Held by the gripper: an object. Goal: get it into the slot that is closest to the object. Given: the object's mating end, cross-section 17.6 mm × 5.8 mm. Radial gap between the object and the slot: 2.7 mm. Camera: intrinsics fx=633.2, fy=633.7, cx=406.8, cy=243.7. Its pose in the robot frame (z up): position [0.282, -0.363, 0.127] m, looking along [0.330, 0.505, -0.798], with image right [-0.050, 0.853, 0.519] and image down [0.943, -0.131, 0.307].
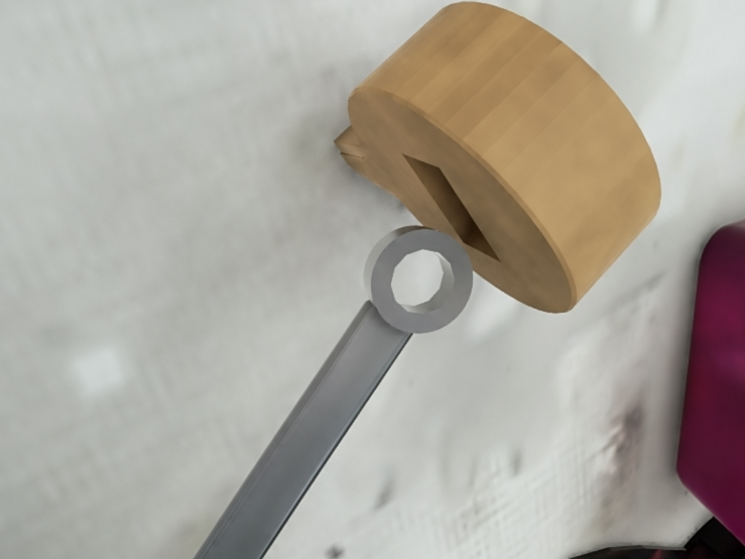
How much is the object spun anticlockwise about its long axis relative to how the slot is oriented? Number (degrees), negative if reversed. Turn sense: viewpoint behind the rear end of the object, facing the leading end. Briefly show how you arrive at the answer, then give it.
Across its leading end, its midline runs from (424, 219) to (468, 250)
Matched to the slot, that would run from (428, 221) to (464, 248)
So it's rolled about 19° anticlockwise
Final answer: +19
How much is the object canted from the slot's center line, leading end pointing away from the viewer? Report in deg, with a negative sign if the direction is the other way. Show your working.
If it were straight, the object would be seen about 76° from end-on
It's seen about 85° from end-on
Its rear end leans 85 - 76 = 9° away from the viewer, so its leading end points toward the viewer
Final answer: -9
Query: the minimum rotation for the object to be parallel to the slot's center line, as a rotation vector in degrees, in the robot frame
[0, 0, -14]
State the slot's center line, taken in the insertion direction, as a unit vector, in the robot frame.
[-0.63, 0.78, 0.00]
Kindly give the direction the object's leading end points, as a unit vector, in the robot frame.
[-0.80, 0.59, 0.00]
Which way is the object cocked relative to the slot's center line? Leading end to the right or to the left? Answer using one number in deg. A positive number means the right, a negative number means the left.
-11
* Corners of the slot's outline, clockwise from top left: (401, 153), (439, 167), (501, 262), (463, 242)
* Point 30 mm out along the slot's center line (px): (327, 335)
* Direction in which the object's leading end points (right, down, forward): [0.55, -0.84, 0.03]
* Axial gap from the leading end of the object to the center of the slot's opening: 4.1 mm
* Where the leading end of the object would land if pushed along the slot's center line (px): (463, 219)
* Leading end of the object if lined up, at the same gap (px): (436, 225)
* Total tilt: 14 degrees
